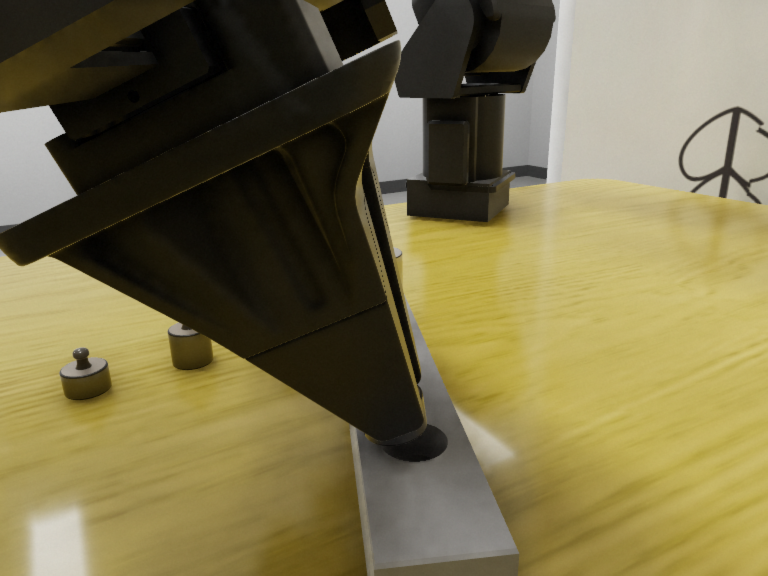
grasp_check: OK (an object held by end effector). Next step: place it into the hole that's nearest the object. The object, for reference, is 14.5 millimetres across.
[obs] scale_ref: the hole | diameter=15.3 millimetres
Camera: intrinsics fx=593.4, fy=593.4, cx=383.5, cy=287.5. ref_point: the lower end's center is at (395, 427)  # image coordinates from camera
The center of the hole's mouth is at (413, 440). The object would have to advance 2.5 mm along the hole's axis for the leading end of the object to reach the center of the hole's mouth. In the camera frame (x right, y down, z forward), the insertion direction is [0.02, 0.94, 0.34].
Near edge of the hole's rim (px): (414, 461)
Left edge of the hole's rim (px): (380, 440)
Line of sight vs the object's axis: 55.7 degrees
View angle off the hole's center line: 55.6 degrees
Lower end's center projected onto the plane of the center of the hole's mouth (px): (395, 437)
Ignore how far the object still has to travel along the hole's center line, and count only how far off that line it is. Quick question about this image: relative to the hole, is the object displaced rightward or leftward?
It's displaced leftward.
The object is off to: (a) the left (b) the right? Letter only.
a
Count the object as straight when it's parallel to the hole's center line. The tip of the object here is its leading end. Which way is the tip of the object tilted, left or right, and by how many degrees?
Right, 7.7 degrees
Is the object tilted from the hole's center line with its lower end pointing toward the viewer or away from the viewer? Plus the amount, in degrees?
Away, 1.5 degrees
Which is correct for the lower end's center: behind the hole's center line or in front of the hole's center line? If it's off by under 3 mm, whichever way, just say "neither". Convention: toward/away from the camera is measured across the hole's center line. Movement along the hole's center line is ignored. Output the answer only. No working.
neither
